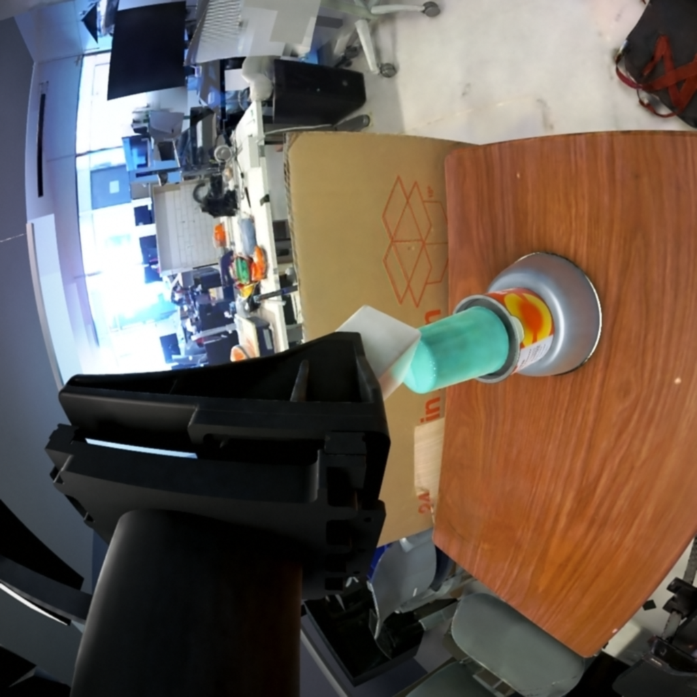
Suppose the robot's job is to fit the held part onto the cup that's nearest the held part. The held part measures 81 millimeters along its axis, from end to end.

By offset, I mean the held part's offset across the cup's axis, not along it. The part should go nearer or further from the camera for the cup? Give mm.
Further, 9 mm.
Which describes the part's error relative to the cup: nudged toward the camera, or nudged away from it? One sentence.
It's nudged toward the camera.
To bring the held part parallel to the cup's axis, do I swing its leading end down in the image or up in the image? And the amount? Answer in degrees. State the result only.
Down, 18.4°
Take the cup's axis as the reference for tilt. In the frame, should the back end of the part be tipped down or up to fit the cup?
up
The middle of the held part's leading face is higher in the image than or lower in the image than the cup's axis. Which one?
Higher
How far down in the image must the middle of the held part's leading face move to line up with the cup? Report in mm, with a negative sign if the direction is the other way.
16
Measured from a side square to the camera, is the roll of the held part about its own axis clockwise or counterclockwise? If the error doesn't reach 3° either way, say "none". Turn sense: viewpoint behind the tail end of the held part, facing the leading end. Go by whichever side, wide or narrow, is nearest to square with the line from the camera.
Counterclockwise
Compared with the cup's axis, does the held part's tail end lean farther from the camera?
No
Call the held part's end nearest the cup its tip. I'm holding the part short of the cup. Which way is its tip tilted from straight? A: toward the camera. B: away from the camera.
B
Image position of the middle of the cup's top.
(413, 363)
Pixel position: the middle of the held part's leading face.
(384, 343)
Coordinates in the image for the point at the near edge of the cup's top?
(433, 358)
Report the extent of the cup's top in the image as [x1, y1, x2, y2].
[393, 332, 435, 393]
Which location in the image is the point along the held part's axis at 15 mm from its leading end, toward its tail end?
(371, 356)
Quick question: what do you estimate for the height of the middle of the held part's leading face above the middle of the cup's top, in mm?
22 mm
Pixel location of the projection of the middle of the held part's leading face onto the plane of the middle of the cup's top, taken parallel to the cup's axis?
(414, 335)
